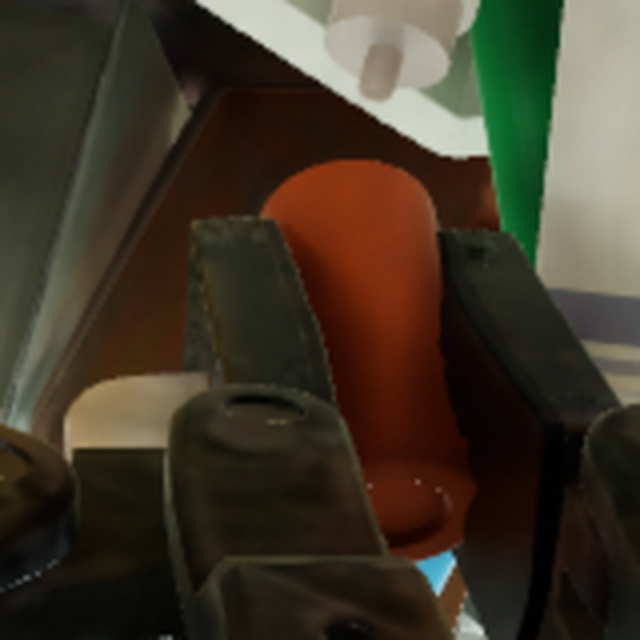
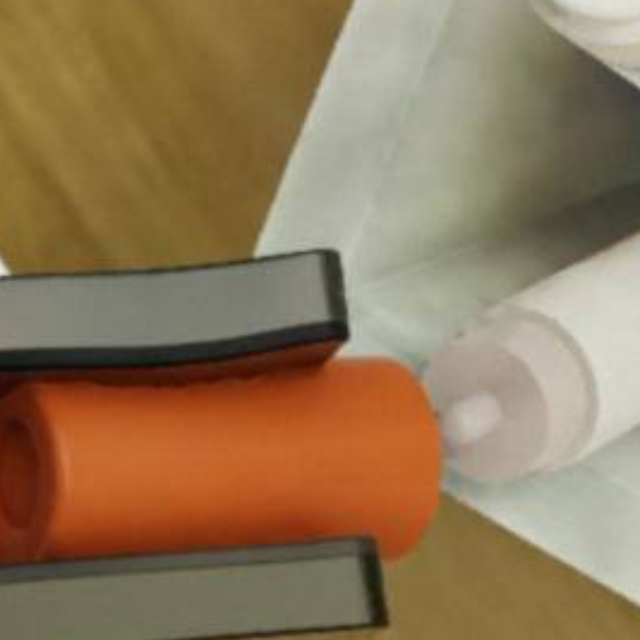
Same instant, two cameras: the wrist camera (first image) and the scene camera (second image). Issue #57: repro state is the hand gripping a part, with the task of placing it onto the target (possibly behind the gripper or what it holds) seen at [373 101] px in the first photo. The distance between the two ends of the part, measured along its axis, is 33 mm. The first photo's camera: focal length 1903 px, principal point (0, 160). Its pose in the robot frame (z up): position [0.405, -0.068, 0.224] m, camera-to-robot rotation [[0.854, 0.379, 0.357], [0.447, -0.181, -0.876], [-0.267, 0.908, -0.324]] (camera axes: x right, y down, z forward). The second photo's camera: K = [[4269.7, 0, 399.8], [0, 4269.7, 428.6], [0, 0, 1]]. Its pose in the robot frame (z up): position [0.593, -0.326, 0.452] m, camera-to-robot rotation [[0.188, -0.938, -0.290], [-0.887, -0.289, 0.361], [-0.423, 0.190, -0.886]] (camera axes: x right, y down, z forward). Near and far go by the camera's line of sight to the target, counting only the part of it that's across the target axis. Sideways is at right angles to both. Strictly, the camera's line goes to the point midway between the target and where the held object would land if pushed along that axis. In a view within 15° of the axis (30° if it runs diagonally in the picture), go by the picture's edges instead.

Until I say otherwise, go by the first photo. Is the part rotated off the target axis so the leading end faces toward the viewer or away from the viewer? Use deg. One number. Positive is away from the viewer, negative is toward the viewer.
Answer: 27
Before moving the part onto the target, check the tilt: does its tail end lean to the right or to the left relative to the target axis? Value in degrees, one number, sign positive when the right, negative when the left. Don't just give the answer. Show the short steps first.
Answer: Leading end at (345, 221)
30 mm back along its center line: (389, 485)
If it were straight, that would be at (273, 540)
The difference has a component of 98.2 px to the right
At about 12.29 px/mm, that's 98.2 / 12.29 = 8.0 mm
Its tail end leans asin(8.0 / 30) = 15° that way, so its leading end points to the left
=> 15
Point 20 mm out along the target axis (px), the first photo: (328, 300)
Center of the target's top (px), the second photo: (452, 427)
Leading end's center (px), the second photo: (383, 459)
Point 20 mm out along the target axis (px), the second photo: (341, 478)
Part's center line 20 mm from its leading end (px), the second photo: (160, 468)
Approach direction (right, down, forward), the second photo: [0.42, -0.19, 0.89]
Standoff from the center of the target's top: 12.3 mm
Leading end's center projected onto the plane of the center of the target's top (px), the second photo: (449, 428)
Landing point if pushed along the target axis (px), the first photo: (373, 100)
